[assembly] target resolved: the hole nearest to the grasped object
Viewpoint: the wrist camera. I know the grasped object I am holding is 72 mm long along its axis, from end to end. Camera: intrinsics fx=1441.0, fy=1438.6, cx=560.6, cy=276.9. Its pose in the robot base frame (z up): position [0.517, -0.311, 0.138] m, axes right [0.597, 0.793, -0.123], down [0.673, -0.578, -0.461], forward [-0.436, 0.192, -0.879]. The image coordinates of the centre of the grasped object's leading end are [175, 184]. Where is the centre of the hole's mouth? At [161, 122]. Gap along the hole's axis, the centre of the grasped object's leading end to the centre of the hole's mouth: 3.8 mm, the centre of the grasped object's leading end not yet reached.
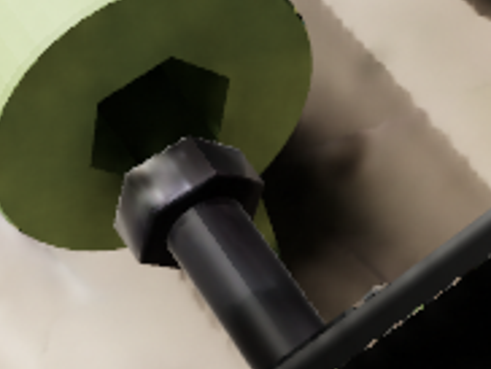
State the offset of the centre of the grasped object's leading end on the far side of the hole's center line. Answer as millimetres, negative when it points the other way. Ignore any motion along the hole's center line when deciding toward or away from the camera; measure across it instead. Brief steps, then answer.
Leading end at [175, 184], hole at [161, 122]
Gap along the axis ≈ 3.8 mm
Pushed straight in, it lands at [155, 157]
Its miss has a component of 25.9 px farther from the camera
Scale that way ≈ 7.2 px/mm
Offset = 25.9 / 7.2 = 3.6 mm
So: 3.6

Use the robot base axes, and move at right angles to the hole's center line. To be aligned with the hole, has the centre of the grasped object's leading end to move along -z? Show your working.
Move right ≈ 2.3 mm, along [0.00, 1.00, 0.03]
Move farther from the camera ≈ -3.6 mm, along [0.00, 0.03, -1.00]
z: 2.3 × 0.03 + -3.6 × -1.0 = 3.7 mm
So: No

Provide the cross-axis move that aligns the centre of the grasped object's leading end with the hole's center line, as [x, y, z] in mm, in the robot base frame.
[0.0, 2.2, 3.7]

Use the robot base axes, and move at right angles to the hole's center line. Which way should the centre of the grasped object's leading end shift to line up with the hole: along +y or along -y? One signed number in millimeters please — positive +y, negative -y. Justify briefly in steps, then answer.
Move right ≈ 2.3 mm, along [0.00, 1.00, 0.03]
Move farther from the camera ≈ -3.6 mm, along [0.00, 0.03, -1.00]
y: 2.3 × 1.0 + -3.6 × 0.03 = 2.2 mm
So: 2.2

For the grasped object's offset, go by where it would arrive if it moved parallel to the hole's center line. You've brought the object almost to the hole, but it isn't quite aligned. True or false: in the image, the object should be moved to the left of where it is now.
False

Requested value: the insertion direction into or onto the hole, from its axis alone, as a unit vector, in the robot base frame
[-1.00, 0.00, 0.00]

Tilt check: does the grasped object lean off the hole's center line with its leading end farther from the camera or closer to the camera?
Closer

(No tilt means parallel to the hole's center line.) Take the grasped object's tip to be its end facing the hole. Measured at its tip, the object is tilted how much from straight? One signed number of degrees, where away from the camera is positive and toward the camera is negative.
-4°

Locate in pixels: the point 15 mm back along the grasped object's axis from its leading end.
[257, 302]

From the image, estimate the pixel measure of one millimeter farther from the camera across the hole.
7.4

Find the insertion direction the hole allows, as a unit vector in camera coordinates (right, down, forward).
[-0.60, -0.67, 0.44]

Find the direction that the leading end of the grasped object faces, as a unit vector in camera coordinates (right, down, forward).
[-0.58, -0.72, 0.38]
